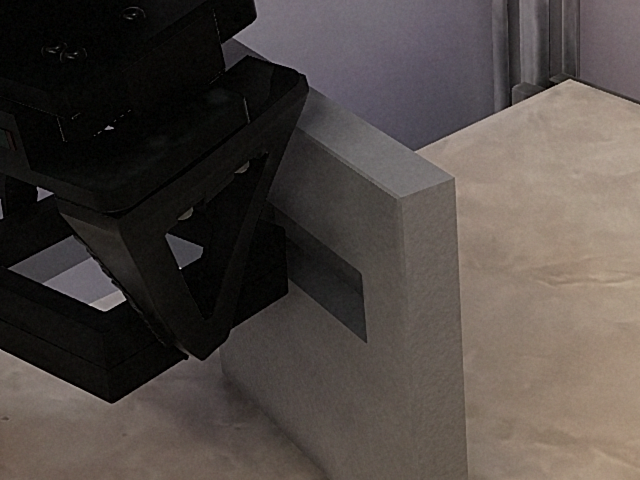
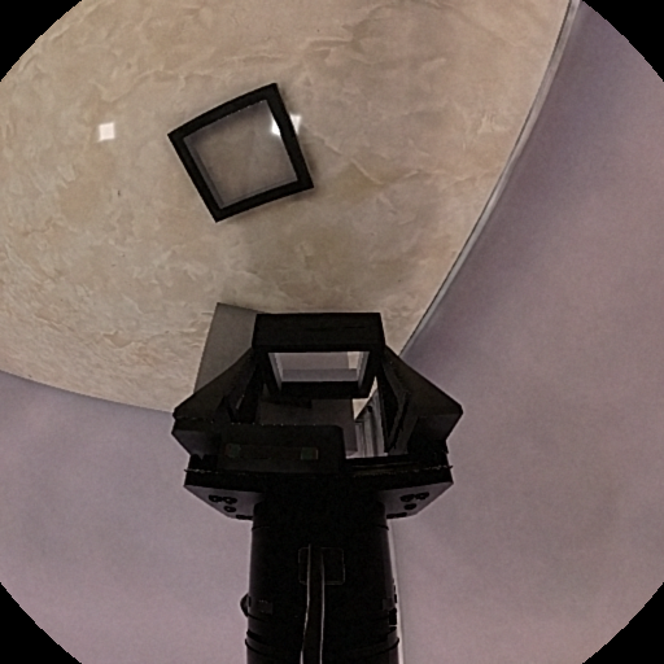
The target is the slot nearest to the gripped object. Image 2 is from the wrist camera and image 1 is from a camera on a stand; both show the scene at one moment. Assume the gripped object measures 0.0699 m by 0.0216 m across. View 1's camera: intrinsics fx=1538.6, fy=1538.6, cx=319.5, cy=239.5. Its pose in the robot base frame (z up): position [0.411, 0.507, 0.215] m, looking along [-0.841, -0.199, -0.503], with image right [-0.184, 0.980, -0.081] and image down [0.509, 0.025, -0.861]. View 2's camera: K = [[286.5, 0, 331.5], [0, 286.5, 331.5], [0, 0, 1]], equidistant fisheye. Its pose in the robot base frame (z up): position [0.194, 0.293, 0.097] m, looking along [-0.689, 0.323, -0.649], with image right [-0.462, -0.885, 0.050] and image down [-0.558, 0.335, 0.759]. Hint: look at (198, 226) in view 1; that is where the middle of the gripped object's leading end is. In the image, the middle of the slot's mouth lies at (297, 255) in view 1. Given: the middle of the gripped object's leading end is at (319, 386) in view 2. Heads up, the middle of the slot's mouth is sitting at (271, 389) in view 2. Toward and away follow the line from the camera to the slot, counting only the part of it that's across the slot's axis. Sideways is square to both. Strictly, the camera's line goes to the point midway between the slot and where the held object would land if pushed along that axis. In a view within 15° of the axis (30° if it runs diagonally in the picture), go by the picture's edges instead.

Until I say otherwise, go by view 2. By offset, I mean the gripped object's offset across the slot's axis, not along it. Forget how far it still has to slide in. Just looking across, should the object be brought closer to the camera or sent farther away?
closer

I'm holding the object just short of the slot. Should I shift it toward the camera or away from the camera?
I should shift it toward the camera.

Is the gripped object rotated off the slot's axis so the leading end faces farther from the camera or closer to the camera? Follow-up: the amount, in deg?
Farther, 11.2°

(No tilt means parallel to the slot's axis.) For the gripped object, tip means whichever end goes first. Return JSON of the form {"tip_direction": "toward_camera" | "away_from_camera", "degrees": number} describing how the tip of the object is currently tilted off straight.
{"tip_direction": "away_from_camera", "degrees": 11.2}

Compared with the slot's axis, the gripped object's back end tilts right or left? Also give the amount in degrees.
Left, 16.8°

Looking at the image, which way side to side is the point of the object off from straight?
Right

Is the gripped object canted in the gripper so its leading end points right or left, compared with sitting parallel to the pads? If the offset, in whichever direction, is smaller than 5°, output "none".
none

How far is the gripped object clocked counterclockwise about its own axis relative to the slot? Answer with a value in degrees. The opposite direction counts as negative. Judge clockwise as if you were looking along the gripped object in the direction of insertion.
-0.6
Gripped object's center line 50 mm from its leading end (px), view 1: (72, 296)
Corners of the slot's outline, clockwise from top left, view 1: (234, 175), (361, 273), (367, 344), (243, 240)
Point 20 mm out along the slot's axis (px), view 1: (235, 278)
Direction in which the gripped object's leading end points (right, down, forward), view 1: [0.64, -0.39, 0.67]
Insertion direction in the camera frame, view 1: [0.86, -0.32, 0.41]
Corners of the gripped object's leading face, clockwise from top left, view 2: (273, 374), (366, 373), (368, 399), (271, 400)
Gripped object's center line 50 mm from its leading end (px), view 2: (318, 348)
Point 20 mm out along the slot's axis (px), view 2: (276, 376)
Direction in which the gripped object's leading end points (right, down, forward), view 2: [-0.02, 0.61, 0.79]
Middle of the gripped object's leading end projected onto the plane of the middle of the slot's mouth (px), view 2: (313, 395)
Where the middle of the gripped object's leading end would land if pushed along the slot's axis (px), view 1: (242, 210)
